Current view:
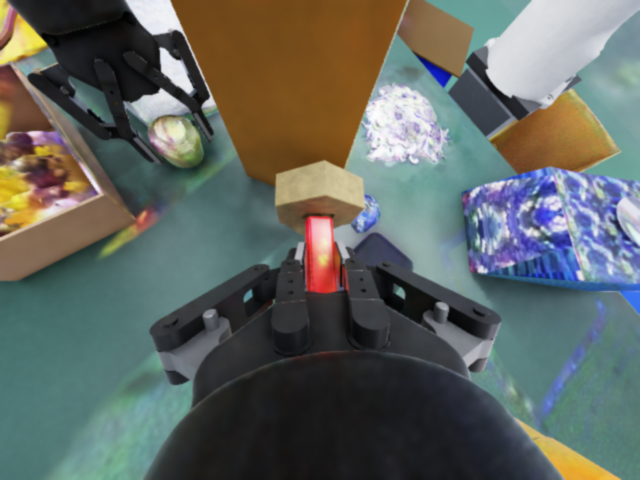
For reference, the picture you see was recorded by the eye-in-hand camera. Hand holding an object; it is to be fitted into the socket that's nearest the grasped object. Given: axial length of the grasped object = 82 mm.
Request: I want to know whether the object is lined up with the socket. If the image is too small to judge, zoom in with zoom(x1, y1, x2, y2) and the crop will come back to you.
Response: zoom(240, 210, 380, 350)
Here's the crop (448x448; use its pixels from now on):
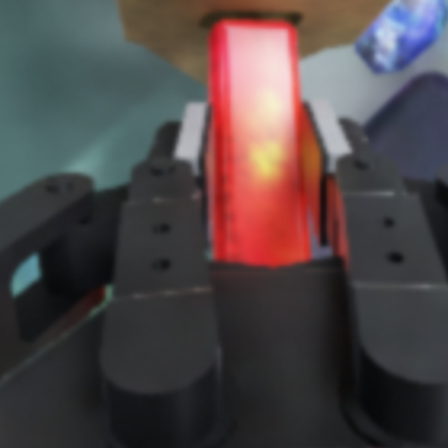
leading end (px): (251, 23)
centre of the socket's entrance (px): (250, 20)
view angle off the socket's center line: 70 degrees
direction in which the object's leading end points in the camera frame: [-0.04, -0.97, 0.25]
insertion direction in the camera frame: [-0.03, -0.97, 0.23]
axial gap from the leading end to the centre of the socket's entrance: 2.5 mm
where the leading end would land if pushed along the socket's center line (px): (251, 15)
